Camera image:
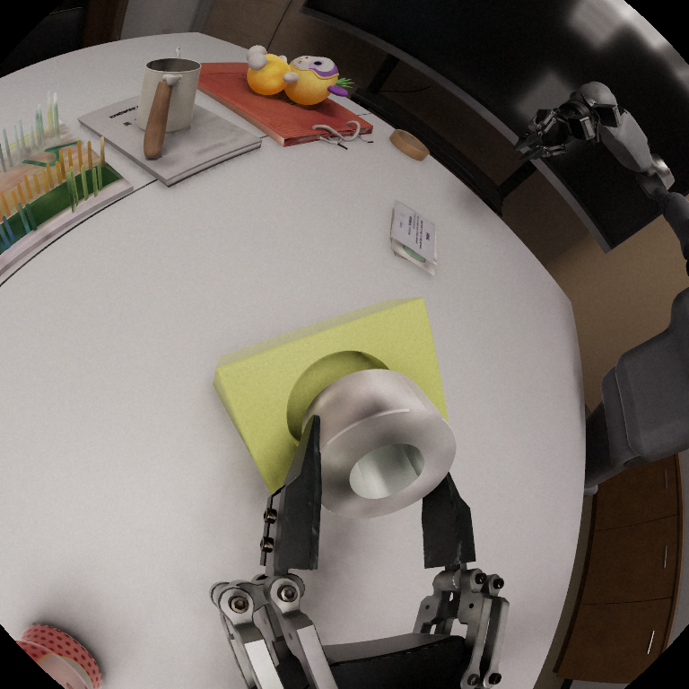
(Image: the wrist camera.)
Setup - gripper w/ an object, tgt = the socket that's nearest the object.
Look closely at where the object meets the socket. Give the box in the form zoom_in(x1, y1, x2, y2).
zoom_in(240, 280, 470, 510)
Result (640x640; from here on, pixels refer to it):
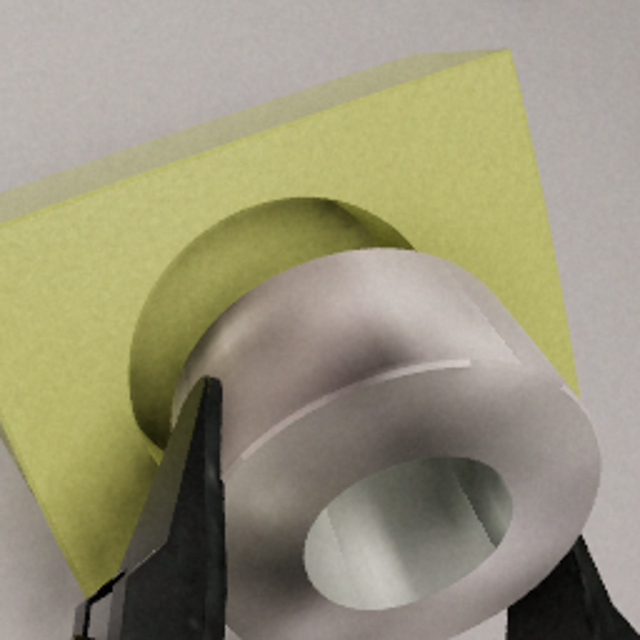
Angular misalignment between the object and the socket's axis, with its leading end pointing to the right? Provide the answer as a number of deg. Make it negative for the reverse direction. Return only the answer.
8.1
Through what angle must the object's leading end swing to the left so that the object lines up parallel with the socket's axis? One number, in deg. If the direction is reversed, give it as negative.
8.1
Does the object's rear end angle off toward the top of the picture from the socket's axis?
no
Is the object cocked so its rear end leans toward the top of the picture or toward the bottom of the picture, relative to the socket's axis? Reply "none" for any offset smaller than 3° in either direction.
down
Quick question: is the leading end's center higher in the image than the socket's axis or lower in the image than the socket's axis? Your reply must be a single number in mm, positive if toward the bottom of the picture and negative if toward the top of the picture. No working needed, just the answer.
3.3
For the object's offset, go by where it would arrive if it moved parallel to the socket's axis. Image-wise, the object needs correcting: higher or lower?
Higher
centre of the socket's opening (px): (297, 365)
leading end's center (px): (351, 406)
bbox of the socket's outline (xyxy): [129, 198, 444, 517]
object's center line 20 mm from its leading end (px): (385, 482)
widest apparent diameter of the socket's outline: 336 px
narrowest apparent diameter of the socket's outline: 298 px
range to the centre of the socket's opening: 16.1 cm
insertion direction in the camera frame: [-0.36, -0.10, 0.93]
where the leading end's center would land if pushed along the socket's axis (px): (317, 379)
